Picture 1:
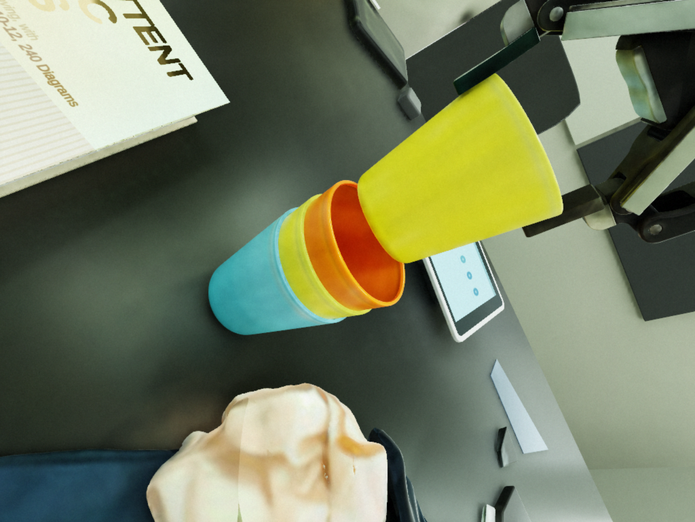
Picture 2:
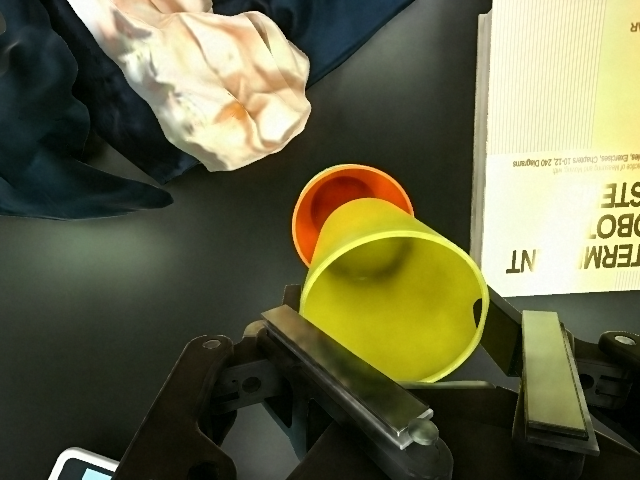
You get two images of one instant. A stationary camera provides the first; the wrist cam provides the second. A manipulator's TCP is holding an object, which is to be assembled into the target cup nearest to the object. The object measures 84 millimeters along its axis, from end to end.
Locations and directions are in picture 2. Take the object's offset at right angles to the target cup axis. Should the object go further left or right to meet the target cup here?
left

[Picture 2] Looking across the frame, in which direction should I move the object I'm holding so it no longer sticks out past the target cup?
To the left.

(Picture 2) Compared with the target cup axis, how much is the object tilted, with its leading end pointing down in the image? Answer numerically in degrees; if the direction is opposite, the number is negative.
-10.1

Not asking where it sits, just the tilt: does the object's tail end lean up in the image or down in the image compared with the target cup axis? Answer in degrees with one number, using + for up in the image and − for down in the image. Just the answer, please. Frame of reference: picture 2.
-10.1

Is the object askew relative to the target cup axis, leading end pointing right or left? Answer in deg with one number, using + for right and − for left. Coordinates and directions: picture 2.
-0.7

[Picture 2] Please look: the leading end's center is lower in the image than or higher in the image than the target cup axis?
lower

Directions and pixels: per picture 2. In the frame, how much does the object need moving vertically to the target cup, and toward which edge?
7 mm, toward the top edge

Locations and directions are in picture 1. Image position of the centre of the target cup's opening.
(371,241)

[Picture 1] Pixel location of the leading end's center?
(379,222)

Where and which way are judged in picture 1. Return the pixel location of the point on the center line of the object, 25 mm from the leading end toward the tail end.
(418,201)

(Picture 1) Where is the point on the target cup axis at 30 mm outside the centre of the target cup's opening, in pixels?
(416,221)

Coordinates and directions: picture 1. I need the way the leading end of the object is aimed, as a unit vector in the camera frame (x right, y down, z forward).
[-0.83, 0.42, 0.37]

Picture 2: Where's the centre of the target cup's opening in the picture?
(353,227)

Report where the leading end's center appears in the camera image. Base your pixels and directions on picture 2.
(364,240)

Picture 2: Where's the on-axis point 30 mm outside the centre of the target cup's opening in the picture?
(358,237)

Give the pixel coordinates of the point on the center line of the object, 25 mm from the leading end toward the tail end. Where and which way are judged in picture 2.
(371,257)

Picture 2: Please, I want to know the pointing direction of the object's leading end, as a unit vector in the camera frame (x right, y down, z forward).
[-0.02, -0.39, 0.92]

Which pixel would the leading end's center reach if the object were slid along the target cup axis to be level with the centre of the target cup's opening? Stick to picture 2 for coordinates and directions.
(363,237)

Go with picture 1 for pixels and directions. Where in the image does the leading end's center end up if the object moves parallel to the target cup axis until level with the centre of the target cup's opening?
(368,227)
